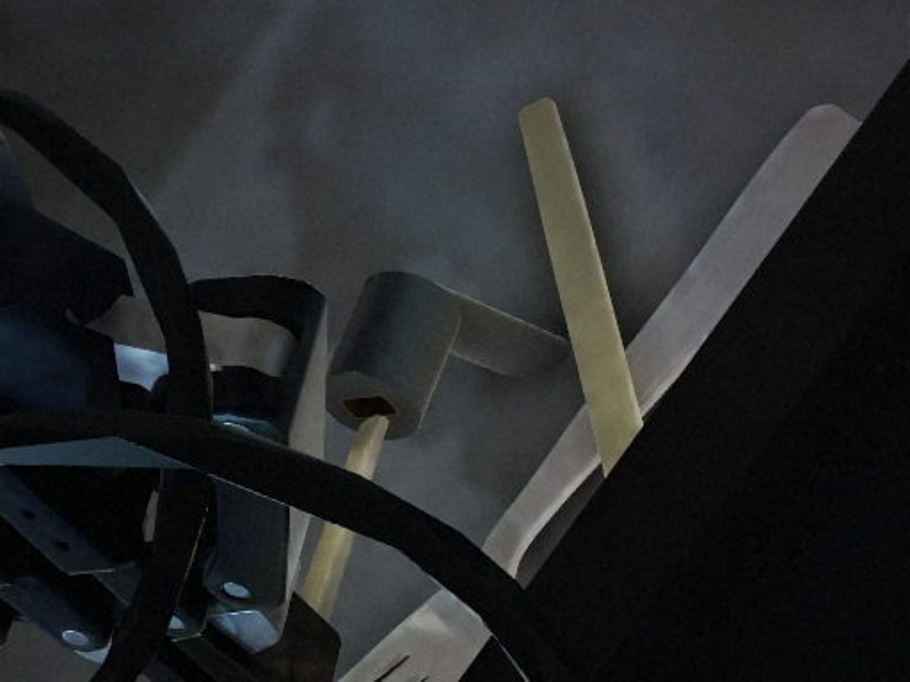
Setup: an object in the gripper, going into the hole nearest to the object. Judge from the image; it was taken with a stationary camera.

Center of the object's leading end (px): (375, 419)
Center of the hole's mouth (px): (369, 407)
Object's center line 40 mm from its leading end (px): (319, 585)
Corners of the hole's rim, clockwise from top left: (339, 400), (383, 395), (398, 414), (354, 418)
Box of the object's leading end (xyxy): [359, 410, 391, 429]
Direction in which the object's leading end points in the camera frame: [0.25, -0.76, 0.61]
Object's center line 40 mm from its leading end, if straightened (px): (306, 586)
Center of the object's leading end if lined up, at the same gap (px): (363, 421)
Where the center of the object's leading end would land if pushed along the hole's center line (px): (381, 405)
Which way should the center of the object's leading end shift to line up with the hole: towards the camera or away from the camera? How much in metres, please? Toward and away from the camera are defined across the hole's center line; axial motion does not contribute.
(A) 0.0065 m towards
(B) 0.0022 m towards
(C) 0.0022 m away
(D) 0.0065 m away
C
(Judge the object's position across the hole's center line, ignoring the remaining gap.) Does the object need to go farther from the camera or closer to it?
Farther from the camera, by 2.2 mm.
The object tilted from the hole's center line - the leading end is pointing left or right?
Left
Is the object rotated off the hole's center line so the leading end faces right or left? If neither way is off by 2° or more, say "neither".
Left
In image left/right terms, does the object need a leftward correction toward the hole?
Yes
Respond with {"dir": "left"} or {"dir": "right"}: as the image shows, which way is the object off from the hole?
{"dir": "right"}
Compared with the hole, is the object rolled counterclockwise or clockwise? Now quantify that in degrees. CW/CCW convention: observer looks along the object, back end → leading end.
Counterclockwise, 18.1°
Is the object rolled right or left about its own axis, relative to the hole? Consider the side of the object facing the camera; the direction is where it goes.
Left
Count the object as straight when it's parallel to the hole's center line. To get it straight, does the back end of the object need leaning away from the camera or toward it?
Away from the camera
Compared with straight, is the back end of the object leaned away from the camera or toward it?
Toward the camera
